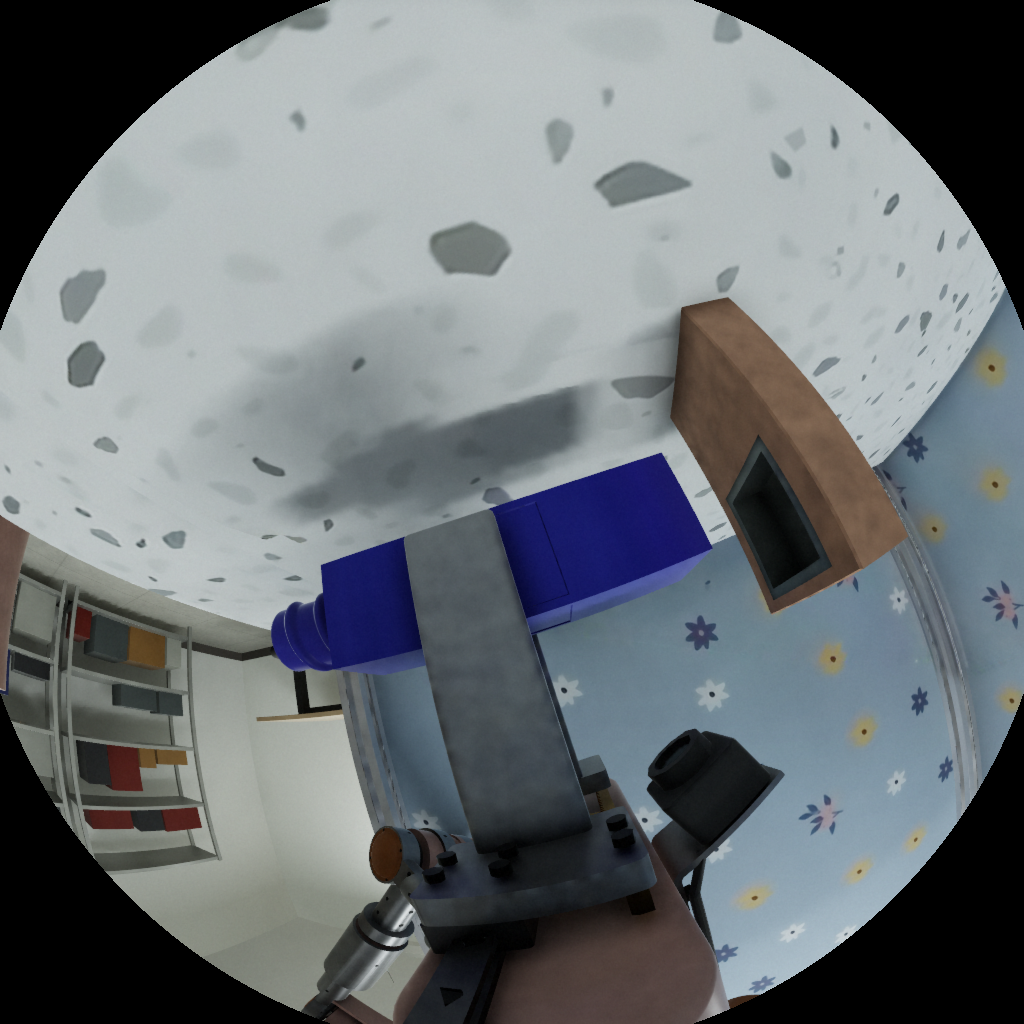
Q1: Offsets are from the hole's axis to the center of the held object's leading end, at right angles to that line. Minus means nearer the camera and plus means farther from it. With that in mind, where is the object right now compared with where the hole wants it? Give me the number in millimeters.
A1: +4.4 mm

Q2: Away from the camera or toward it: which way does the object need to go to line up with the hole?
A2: toward

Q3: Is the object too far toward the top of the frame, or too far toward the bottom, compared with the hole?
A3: Too far toward the top

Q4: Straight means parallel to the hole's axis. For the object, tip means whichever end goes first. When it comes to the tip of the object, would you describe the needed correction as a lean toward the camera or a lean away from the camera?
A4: Toward
